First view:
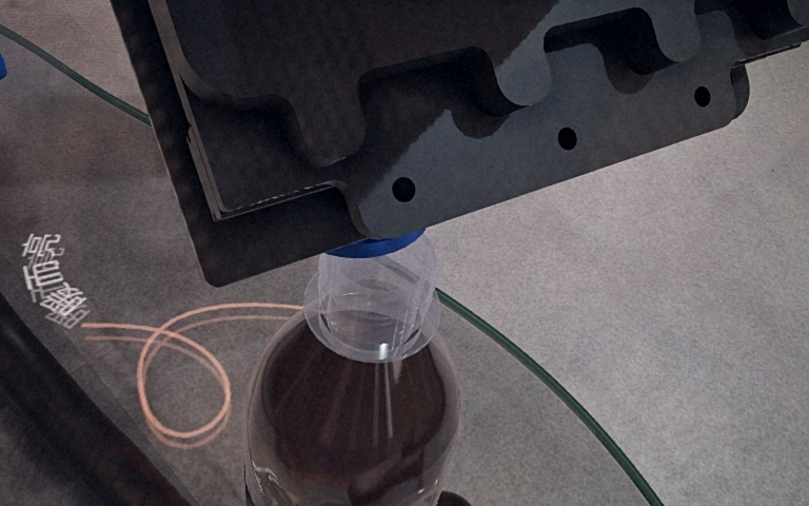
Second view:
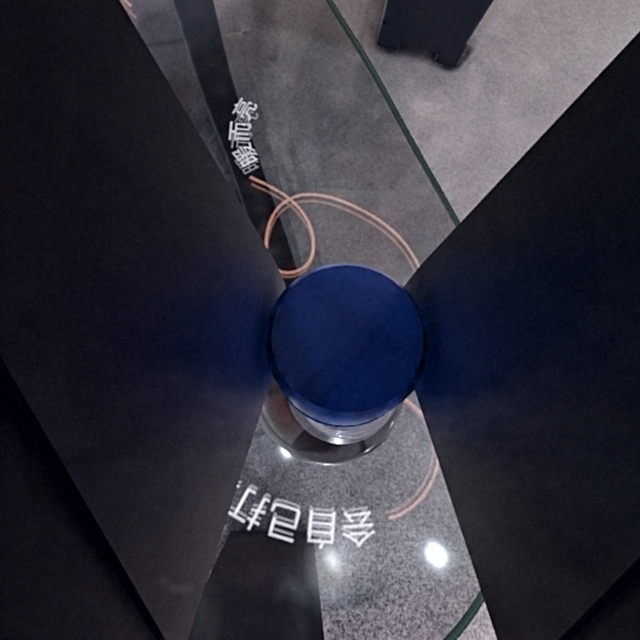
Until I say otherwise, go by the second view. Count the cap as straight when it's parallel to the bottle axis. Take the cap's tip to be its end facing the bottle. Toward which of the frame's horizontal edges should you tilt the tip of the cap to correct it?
Toward the top edge
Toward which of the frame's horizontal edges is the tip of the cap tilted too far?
Toward the bottom edge
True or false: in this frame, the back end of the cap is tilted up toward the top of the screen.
True
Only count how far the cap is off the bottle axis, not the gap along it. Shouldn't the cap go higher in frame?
No
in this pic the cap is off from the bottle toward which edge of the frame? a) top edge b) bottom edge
a
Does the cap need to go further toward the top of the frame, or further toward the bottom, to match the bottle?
Further toward the bottom
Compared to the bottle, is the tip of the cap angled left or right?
Right.
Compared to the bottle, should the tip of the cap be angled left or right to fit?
Left.
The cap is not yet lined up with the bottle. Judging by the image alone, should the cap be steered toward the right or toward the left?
Toward the right
